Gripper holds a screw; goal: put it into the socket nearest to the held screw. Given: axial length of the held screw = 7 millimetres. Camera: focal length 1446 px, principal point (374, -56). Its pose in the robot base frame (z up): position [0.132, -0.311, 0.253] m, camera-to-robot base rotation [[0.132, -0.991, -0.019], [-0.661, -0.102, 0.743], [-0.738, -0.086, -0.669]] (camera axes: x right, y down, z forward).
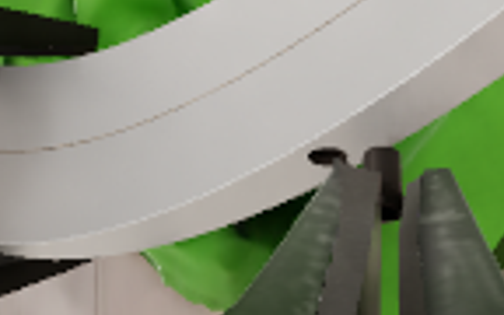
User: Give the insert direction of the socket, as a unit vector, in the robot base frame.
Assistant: [0.79, 0.53, -0.32]

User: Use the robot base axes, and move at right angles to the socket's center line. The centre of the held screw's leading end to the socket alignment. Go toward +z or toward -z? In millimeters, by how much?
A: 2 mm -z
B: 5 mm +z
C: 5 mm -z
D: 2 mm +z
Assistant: D

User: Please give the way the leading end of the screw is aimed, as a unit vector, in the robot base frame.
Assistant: [0.72, 0.59, -0.36]
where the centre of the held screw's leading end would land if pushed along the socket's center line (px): (381, 141)

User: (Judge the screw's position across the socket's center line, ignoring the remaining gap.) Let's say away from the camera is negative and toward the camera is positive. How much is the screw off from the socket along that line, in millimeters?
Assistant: +4 mm

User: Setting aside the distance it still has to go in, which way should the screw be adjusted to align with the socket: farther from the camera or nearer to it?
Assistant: Farther
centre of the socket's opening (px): (328, 157)
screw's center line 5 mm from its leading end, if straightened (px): (382, 198)
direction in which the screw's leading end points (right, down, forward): [-0.02, -0.75, 0.67]
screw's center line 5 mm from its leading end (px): (382, 196)
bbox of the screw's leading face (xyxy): [362, 145, 400, 167]
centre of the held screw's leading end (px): (381, 156)

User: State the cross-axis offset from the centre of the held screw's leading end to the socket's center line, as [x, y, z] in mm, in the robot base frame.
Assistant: [-2.9, 5.7, 2.3]
